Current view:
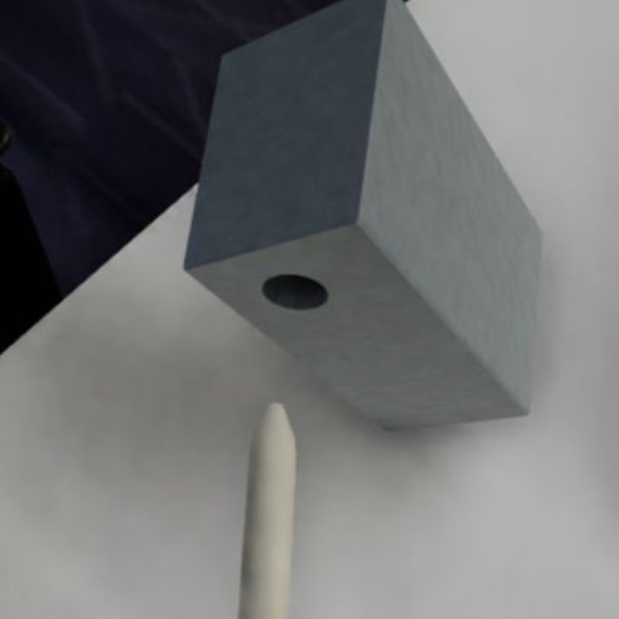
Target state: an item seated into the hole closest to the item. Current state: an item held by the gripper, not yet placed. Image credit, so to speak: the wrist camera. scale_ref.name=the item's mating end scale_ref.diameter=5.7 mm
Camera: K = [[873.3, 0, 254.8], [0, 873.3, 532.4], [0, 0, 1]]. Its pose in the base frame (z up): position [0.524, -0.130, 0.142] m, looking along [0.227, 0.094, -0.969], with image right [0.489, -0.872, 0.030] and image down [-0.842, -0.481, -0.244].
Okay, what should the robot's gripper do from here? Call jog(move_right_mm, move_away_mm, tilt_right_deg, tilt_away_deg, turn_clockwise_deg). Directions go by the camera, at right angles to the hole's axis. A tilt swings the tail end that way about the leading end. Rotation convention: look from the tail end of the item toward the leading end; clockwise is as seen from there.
jog(0.4, 1.9, -5, 0, 0)
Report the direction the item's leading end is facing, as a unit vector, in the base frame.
[0.90, 0.44, 0.01]
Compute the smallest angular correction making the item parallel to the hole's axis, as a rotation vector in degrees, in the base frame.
[0, 0, -5]
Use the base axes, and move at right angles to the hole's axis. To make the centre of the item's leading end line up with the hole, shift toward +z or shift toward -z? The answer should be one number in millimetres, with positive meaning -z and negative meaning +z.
2
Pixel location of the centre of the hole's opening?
[294, 292]
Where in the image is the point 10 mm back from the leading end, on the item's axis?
[270, 485]
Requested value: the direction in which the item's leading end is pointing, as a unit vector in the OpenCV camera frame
[0.06, -0.97, 0.24]
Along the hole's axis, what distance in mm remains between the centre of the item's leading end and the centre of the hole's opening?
16 mm
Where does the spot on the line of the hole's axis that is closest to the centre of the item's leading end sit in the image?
[277, 412]
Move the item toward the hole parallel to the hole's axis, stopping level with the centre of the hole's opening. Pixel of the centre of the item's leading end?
[293, 284]
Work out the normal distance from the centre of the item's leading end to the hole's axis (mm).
2
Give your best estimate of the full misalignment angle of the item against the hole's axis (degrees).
5
